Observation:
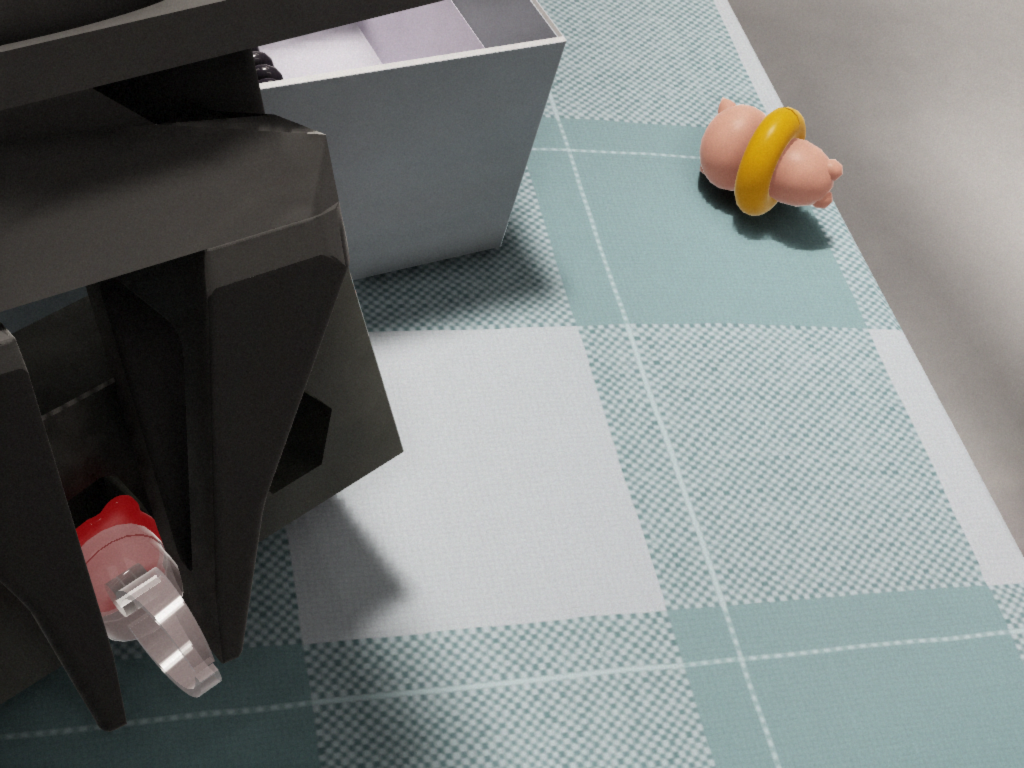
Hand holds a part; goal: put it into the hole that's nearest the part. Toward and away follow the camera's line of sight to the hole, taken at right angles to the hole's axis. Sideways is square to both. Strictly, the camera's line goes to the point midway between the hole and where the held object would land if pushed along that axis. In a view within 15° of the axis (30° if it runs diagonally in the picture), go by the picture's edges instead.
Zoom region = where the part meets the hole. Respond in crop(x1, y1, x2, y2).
crop(0, 460, 290, 750)
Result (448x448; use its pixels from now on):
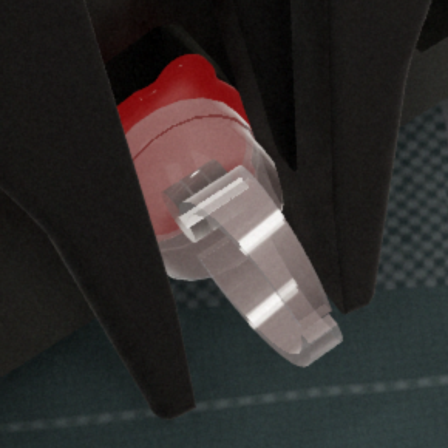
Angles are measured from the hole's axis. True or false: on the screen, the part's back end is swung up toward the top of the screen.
False
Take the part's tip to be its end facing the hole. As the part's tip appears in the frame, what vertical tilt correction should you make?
Tip tilted down
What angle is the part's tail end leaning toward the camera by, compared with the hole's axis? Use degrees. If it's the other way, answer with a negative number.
-10
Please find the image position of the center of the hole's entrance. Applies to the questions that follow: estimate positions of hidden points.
(146, 138)
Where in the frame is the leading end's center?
(156, 152)
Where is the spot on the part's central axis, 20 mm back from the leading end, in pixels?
(254, 258)
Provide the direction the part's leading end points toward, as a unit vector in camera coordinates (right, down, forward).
[-0.66, -0.45, 0.61]
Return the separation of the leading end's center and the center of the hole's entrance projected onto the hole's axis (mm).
3.3
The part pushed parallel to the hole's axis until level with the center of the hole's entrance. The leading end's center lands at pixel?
(143, 139)
